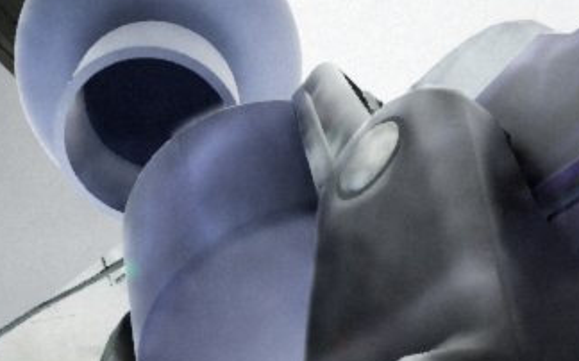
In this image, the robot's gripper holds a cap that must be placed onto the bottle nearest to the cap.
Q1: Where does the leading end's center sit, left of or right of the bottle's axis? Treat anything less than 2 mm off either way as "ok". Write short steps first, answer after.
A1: Leading end at [258, 225], bottle at [150, 143]
Gap along the axis ≈ 28.5 mm
Pushed straight on, it lands at [246, 154]
Its miss has a component of 95.6 px right
Scale that way ≈ 5.18 px/mm
Offset = 95.6 / 5.18 = 18.5 mm
Final answer: right
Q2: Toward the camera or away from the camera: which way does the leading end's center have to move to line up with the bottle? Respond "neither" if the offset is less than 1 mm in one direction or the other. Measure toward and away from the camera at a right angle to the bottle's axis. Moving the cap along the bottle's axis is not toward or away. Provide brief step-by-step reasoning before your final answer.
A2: Leading end at [258, 225], bottle at [150, 143]
Gap along the axis ≈ 28.5 mm
Pushed straight on, it lands at [246, 154]
Its miss has a component of 11.2 px away from the camera
Scale that way ≈ 4.87 px/mm
Offset = 11.2 / 4.87 = 2.3 mm
Final answer: toward
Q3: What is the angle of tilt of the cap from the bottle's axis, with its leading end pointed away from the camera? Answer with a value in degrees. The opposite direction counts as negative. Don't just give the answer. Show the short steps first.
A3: Leading end at [258, 225]
20 mm back along its center line: [295, 311]
If it were straight, that would be at [271, 301]
The difference has a component of 12.1 px away from the camera
At about 6.22 px/mm, that's 12.1 / 6.22 = 1.9 mm
Its rear end leans asin(1.9 / 20) = 5° that way, so its leading end points toward the camera
Final answer: -5
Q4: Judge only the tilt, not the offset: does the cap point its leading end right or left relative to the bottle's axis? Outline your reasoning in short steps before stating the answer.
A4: Leading end at [258, 225]
20 mm back along its center line: [295, 311]
If it were straight, that would be at [271, 301]
The difference has a component of 24.7 px right
At about 7.65 px/mm, that's 24.7 / 7.65 = 3.2 mm
Its rear end leans asin(3.2 / 20) = 9° that way, so its leading end points left
Final answer: left
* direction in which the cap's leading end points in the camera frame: [-0.21, -0.60, 0.77]
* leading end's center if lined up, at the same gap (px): [138, 213]
